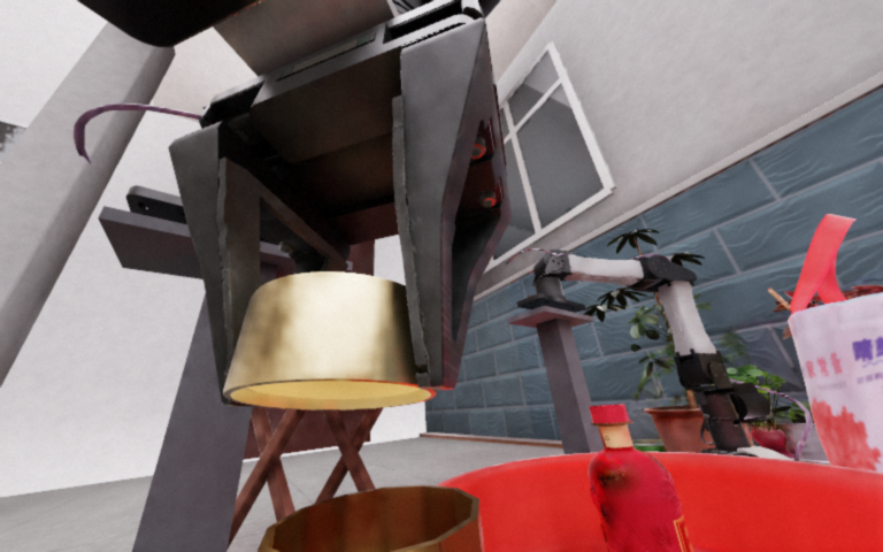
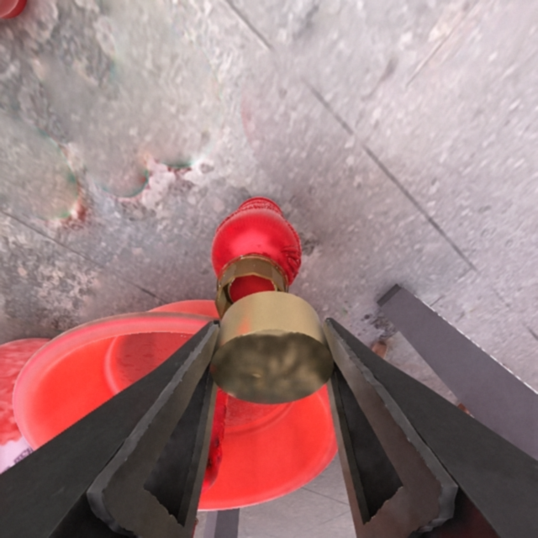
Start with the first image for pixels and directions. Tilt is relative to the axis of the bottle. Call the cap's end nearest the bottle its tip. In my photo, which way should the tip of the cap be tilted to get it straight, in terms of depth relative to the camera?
Away from the camera

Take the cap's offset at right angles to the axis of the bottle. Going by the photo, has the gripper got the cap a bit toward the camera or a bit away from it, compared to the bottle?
A bit away from the camera, 5.3 mm.

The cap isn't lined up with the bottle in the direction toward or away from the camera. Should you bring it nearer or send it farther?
Nearer

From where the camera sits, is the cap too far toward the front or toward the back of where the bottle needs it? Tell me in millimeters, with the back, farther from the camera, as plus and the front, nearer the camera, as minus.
+5.3 mm

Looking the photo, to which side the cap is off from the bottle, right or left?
Left

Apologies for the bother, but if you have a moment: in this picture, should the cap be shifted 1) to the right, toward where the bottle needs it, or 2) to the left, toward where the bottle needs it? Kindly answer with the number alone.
1

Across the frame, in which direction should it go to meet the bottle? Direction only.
right

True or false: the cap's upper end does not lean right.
false
